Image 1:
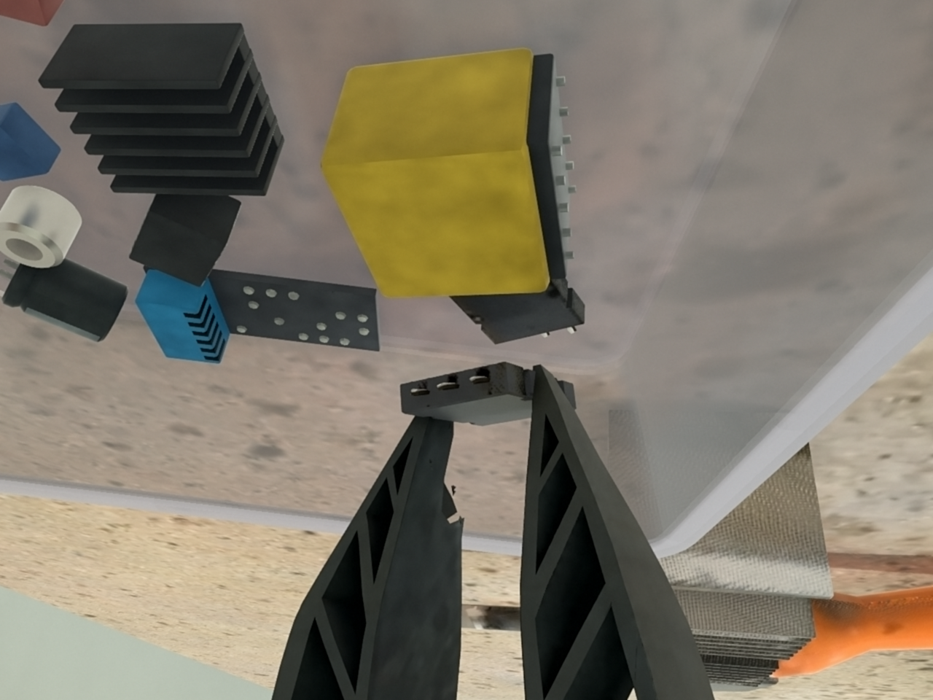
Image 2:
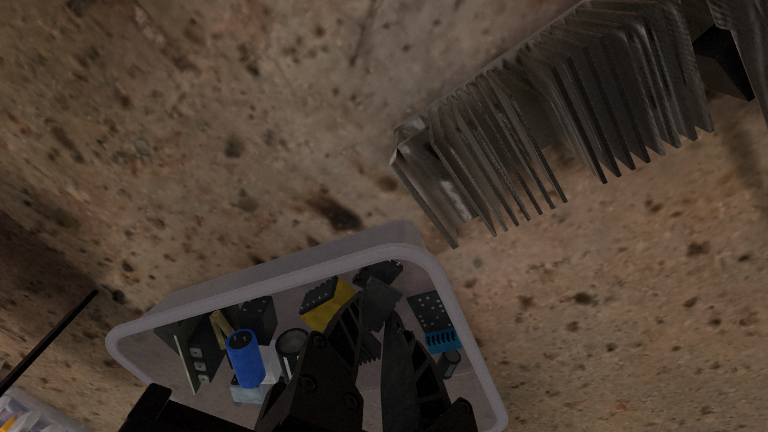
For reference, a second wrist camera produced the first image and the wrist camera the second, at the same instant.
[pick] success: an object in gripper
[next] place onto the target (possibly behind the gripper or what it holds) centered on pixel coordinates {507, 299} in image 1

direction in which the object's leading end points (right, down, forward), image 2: [-0.12, -0.25, 0.96]
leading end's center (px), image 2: (374, 302)
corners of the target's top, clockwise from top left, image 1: (424, 273), (523, 242), (585, 324), (494, 345)
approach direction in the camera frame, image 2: [0.07, -0.54, 0.84]
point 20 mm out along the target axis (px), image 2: (373, 302)

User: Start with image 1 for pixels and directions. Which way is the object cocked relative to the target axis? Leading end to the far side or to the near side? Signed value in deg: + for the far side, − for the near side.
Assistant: -17.9

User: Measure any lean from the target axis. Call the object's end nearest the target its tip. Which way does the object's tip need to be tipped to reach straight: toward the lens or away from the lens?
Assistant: Away from the lens, by 17.9°.

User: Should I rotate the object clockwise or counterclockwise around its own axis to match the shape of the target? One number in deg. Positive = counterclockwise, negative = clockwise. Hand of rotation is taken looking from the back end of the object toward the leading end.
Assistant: -0.1
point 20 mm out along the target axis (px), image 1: (498, 395)
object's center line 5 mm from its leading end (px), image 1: (493, 412)
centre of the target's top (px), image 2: (376, 277)
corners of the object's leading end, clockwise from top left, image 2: (370, 275), (401, 291), (377, 328), (346, 313)

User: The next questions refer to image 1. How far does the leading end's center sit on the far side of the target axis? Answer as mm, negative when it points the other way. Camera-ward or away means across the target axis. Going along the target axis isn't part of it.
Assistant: -0.6
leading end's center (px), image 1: (490, 383)
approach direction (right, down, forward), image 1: [0.10, -0.84, 0.53]

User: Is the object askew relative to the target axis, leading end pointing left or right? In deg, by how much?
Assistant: 10.7° left
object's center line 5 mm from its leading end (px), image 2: (375, 307)
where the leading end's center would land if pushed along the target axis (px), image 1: (499, 297)

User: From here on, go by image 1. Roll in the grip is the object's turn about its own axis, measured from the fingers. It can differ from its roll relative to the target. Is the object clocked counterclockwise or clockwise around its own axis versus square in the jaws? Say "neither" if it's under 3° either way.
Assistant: neither
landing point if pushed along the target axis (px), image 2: (377, 279)

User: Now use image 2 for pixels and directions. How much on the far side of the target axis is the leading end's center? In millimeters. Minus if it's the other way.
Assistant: +1.6

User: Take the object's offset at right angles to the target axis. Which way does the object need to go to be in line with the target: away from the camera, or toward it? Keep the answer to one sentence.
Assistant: It needs to go toward the camera.
